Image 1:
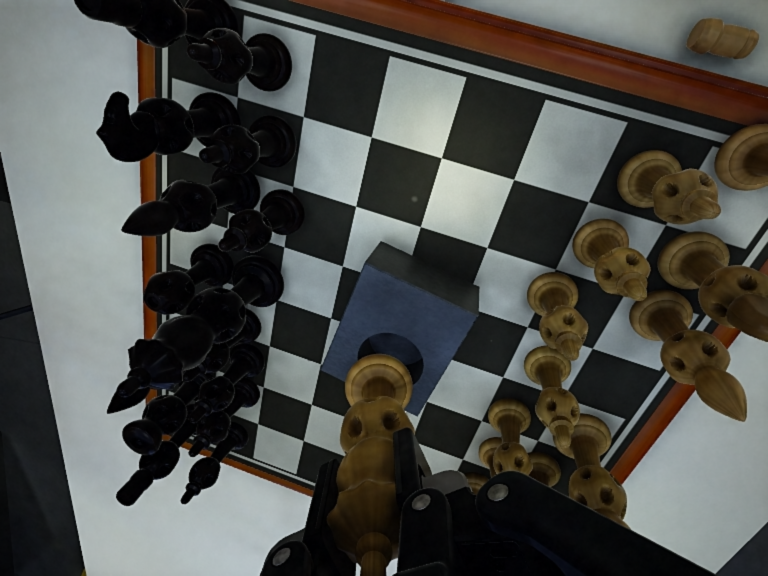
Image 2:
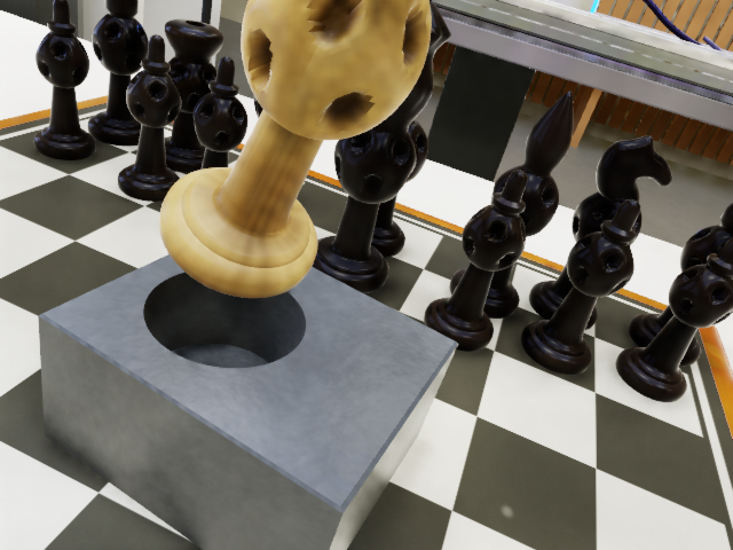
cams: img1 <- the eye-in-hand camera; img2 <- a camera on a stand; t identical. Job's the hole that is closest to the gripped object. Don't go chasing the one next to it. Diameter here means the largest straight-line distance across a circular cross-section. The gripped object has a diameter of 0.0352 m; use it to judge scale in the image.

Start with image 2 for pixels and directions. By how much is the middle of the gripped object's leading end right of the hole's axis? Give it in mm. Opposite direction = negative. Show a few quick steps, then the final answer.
Leading end at [237, 238], hole at [228, 313]
Gap along the axis ≈ 20.0 mm
Pushed straight in, it lands at [226, 308]
Its miss has a component of 2.2 px left
Scale that way ≈ 4.2 px/mm
Offset = 2.2 / 4.2 = 0.5 mm
Answer: -0.5

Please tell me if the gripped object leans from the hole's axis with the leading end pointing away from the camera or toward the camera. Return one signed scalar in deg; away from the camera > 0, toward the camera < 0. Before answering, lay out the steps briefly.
If it were straight, the gripped object would be seen about 60° from end-on
It's seen about 45° from end-on
Its tail end leans 60 - 45 = 15° toward the camera, so its leading end points away from the camera
Answer: 15

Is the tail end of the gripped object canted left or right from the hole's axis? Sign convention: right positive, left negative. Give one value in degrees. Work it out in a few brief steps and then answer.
Leading end at [237, 238]
50 mm back along its center line: [323, 47]
If it were straight, that would be at [275, 5]
The difference has a component of 52.0 px right
At about 5.78 px/mm, that's 52.0 / 5.78 = 9.0 mm
Its tail end leans asin(9.0 / 50) = 10° that way, so its leading end points left
Answer: 10

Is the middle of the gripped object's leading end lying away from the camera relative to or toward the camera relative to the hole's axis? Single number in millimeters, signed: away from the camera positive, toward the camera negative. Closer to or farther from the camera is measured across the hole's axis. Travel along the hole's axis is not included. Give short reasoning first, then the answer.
Image 2: leading end at [237, 238], hole at [228, 313]
Image 1: leading end at [378, 384], hole at [390, 362]
Let g be the gap along the axis, d the offset away from image 2's camera, and s the offset to the right in image 2
s ≈ -0.5 mm
In image 2 it looks 17.1 mm out along the axis: 0.79 g + 0.61 d = 17.1
In image 1 it looks -1.5 mm across the axis (right is positive): -0.88 d - 0.47 s = -1.5
Solving: g = 20.1 mm, d = 2.0 mm
Answer: 2.0
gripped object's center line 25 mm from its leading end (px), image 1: [378, 406]
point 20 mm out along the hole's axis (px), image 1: [382, 383]
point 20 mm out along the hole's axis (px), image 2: [239, 243]
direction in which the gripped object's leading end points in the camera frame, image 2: [-0.44, 0.61, 0.66]
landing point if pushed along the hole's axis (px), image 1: [386, 363]
